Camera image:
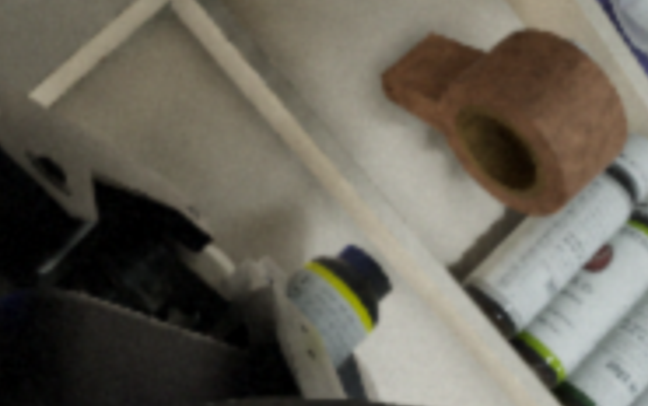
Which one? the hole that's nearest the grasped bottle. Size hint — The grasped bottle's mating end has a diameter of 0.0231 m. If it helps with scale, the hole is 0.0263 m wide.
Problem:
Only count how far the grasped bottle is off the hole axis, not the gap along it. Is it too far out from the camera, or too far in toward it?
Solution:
Too far in toward the camera, 9.3 mm.
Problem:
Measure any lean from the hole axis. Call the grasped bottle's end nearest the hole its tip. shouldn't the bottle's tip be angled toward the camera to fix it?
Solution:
yes
